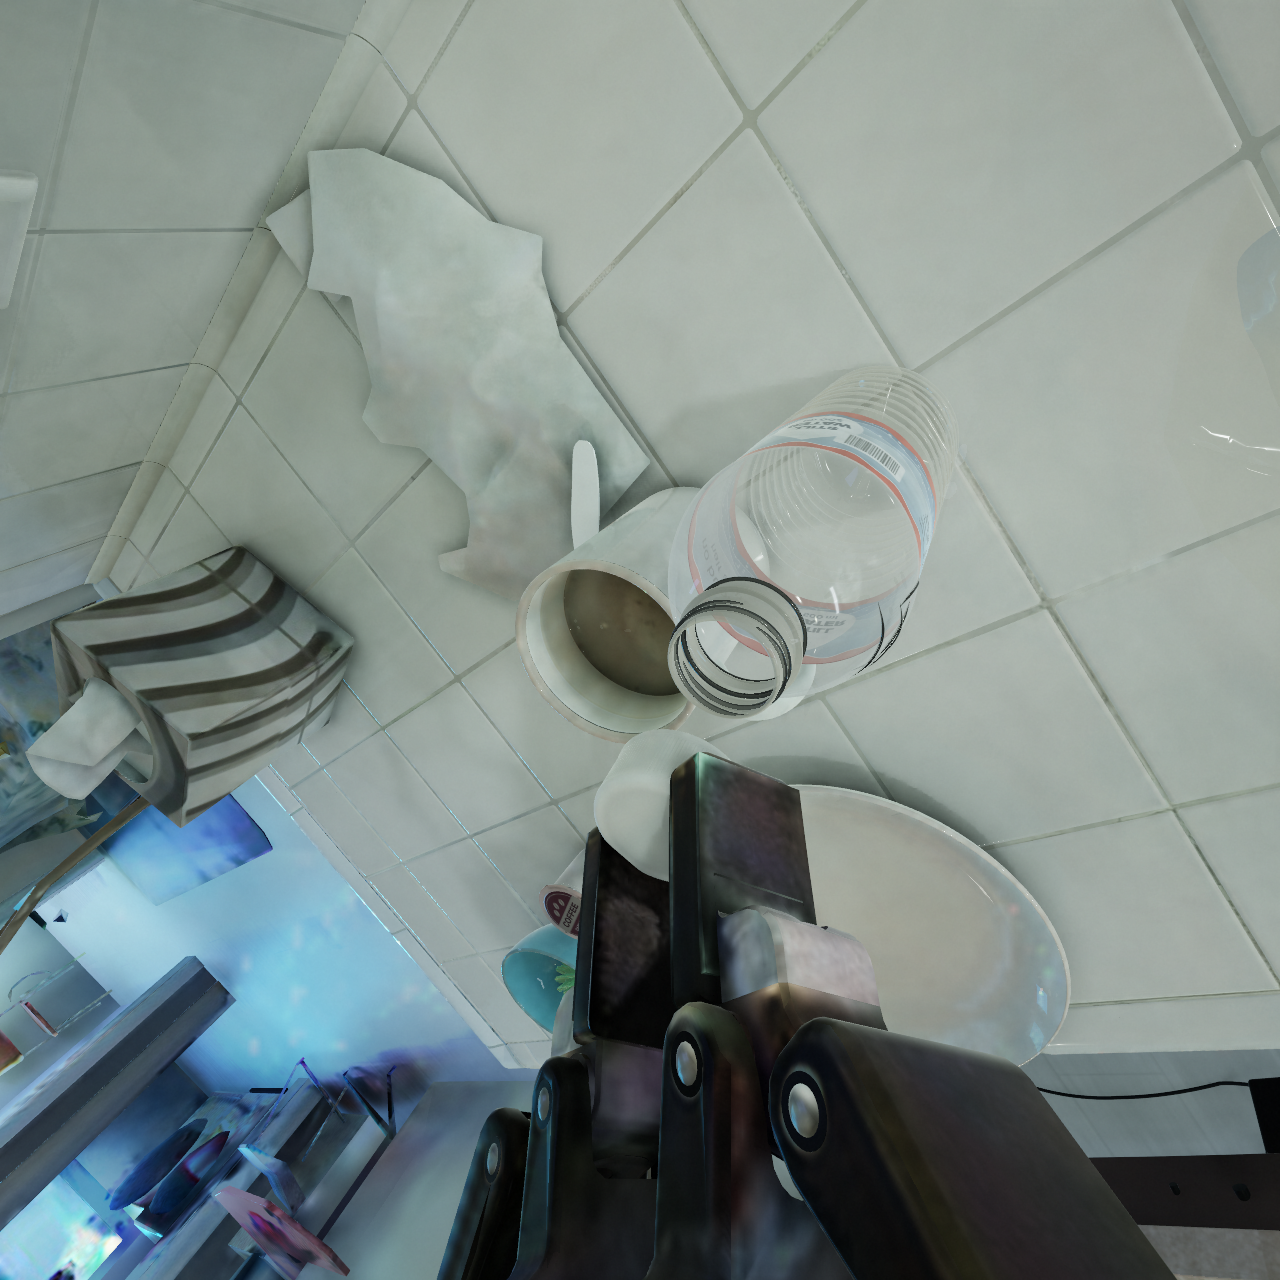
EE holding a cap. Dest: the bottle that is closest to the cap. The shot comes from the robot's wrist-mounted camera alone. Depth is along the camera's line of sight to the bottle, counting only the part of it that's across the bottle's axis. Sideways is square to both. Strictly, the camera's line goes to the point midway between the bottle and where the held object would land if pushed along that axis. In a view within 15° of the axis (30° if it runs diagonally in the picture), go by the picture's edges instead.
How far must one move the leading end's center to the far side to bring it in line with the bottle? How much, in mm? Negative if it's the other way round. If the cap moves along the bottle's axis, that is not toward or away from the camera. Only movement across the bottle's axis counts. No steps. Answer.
-11.0
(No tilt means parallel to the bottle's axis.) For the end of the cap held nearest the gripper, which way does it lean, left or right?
right
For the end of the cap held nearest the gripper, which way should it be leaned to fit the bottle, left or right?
left
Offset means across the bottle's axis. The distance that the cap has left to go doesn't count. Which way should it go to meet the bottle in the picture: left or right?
Left
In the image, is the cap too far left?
No
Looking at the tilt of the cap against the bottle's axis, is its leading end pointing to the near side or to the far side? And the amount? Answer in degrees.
Near side, 1.4°
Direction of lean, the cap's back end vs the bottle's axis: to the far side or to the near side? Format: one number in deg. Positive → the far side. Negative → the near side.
+1.4
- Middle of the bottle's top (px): x=721, y=670
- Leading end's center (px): x=682, y=784
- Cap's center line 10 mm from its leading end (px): x=662, y=822
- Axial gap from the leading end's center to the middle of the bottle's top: 21.6 mm
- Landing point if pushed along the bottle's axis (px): x=721, y=720
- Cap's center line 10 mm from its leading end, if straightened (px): x=660, y=819
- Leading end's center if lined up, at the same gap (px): x=679, y=730
